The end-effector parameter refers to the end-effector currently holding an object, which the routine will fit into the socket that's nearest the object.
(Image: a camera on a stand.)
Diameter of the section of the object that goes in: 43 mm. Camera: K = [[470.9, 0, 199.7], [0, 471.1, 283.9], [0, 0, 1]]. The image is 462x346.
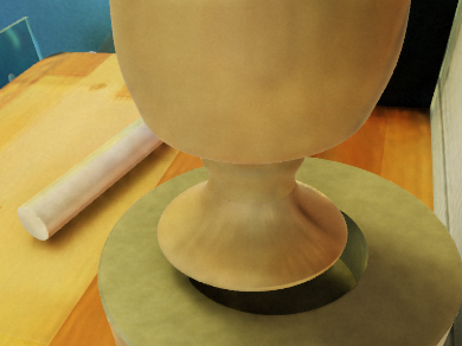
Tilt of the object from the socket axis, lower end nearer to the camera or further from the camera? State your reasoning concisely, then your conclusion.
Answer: Lower end at (250,233)
30 mm back along its center line: (253,105)
If it were straight, that would be at (248,109)
The difference has a component of 4.2 px further from the camera
At about 2.39 px/mm, that's 4.2 / 2.39 = 1.8 mm
Its upper end leans asin(1.8 / 30) = 3° that way, so its lower end points nearer to the camera
So: nearer

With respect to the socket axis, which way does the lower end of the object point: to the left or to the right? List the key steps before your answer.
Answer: Lower end at (250,233)
30 mm back along its center line: (253,105)
If it were straight, that would be at (248,109)
The difference has a component of 5.0 px to the right
At about 5.33 px/mm, that's 5.0 / 5.33 = 0.9 mm
Its upper end leans asin(0.9 / 30) = 2° that way, so its lower end points to the left
So: left

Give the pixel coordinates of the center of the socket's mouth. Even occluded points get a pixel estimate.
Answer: (271,245)

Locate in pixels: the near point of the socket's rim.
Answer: (272,315)

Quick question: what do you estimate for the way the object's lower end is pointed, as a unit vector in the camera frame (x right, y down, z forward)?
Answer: [0.05, 0.74, 0.67]

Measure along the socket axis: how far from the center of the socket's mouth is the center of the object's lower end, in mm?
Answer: 3.7 mm

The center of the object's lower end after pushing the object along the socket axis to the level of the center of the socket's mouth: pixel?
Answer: (250,245)
